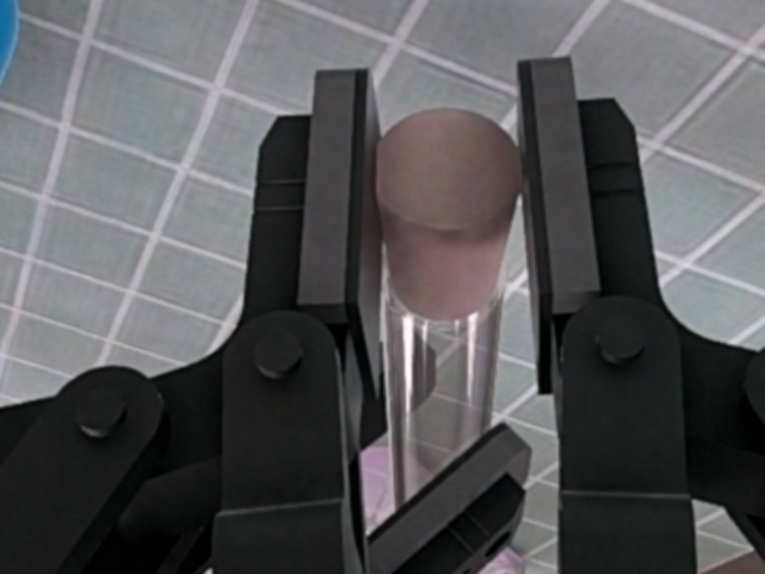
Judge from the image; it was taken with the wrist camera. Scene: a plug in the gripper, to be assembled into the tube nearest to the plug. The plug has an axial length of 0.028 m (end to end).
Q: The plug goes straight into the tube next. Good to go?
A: No. Shift the plug 2.8 mm away from the viewer. Then push it straight in.
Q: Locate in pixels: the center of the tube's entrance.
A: [442, 269]
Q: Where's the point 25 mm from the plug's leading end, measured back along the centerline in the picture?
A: [446, 176]
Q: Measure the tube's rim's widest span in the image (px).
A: 114 px
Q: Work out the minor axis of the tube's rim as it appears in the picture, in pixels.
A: 97 px
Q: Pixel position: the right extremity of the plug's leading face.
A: [497, 278]
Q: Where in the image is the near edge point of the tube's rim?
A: [441, 319]
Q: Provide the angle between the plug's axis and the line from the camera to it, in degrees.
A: 31°
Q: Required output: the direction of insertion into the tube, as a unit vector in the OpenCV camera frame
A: [0.00, 0.52, 0.85]
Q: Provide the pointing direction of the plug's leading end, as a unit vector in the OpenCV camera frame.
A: [0.00, 0.53, 0.85]
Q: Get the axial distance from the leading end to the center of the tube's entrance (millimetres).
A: 2.5 mm
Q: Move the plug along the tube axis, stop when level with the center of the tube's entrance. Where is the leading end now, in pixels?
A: [444, 286]
